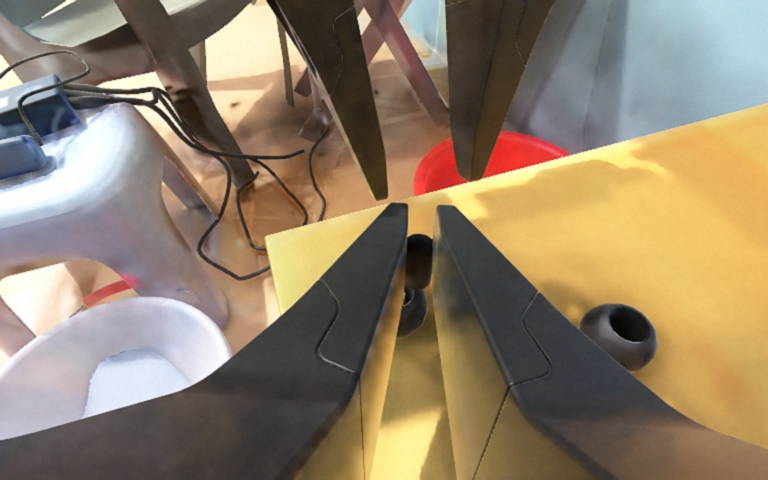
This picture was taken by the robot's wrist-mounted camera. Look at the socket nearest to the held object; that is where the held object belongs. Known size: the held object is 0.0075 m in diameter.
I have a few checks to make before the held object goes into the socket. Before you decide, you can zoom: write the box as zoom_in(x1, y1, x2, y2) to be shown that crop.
zoom_in(330, 220, 460, 350)
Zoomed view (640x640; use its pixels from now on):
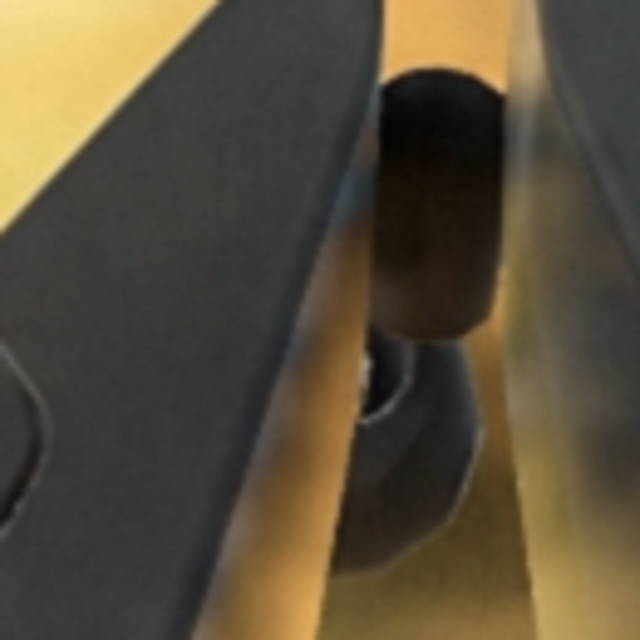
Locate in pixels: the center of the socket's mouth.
(325, 350)
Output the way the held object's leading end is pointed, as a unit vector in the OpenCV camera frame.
[-0.01, 0.76, 0.65]
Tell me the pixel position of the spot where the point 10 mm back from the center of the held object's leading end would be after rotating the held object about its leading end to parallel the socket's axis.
(434, 180)
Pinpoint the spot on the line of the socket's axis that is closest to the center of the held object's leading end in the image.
(325, 312)
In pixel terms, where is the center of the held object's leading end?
(423, 294)
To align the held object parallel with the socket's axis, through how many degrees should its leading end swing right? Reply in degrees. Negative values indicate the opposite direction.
0.4
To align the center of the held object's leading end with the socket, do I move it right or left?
left
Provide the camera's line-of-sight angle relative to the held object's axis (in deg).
43.9°
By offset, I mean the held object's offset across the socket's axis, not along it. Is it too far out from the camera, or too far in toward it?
Too far out from the camera, 1.5 mm.
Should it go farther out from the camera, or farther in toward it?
Farther in toward the camera, 1.5 mm.
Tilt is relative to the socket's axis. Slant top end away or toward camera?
toward
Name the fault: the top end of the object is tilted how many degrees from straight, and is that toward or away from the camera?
10.6 degrees away from the camera
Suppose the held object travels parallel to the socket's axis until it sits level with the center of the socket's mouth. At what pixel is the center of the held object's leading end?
(420, 332)
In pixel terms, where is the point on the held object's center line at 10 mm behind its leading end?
(436, 152)
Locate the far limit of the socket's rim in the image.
(330, 278)
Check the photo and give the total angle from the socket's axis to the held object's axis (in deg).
10.6°
